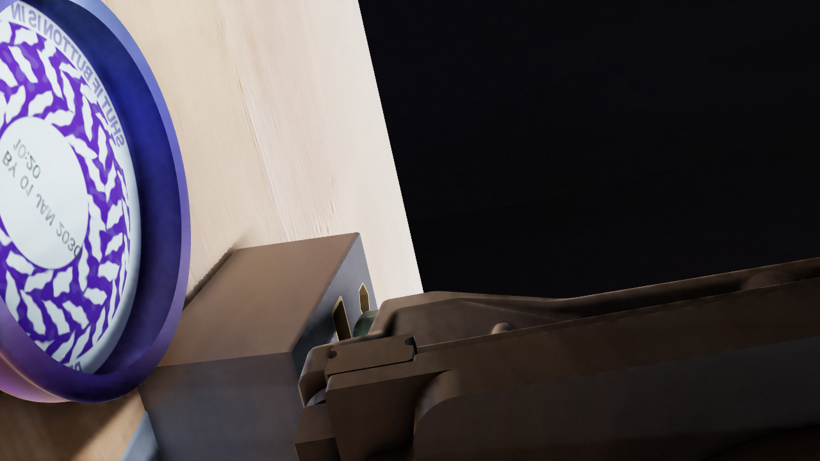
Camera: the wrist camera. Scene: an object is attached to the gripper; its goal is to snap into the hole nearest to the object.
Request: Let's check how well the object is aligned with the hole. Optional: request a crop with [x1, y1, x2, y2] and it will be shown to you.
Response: [310, 270, 450, 410]
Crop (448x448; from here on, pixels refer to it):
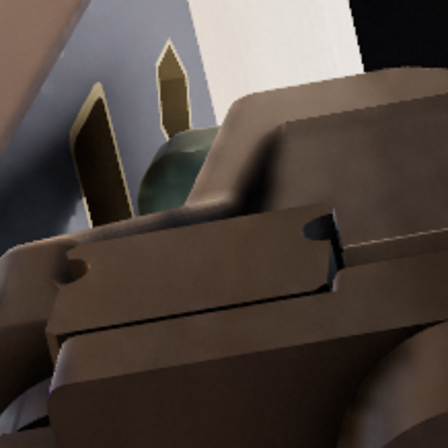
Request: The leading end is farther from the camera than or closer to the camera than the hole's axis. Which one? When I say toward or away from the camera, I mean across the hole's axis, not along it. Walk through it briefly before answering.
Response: Leading end at [150, 233], hole at [114, 228]
Gap along the axis ≈ 1.5 mm
Pushed straight in, it lands at [128, 235]
Its miss has a component of 12.6 px farther from the camera
Scale that way ≈ 4.56 px/mm
Offset = 12.6 / 4.56 = 2.8 mm
So: farther
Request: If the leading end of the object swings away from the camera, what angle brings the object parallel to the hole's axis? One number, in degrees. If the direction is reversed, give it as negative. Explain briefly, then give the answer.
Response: If it were straight, the object would be seen about 73° from end-on
It's seen about 73° from end-on
Its tail end leans 73 - 73 = 0°
So: 0
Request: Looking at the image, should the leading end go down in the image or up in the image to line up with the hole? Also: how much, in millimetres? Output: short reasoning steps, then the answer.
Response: Leading end at [150, 233], hole at [114, 228]
Gap along the axis ≈ 1.5 mm
Pushed straight in, it lands at [128, 235]
Its miss has a component of 9.0 px down in the image
Scale that way ≈ 15.59 px/mm
Offset = 9.0 / 15.59 = 0.6 mm
So: 0.6 mm up
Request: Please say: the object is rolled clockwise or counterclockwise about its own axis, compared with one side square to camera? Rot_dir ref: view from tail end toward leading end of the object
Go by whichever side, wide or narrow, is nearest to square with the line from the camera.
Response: counterclockwise
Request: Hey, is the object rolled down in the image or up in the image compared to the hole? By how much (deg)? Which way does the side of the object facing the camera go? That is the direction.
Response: 2° up
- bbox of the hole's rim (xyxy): [71, 90, 154, 367]
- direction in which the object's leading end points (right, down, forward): [-0.97, 0.15, 0.21]
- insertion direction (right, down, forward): [-0.97, 0.14, 0.21]
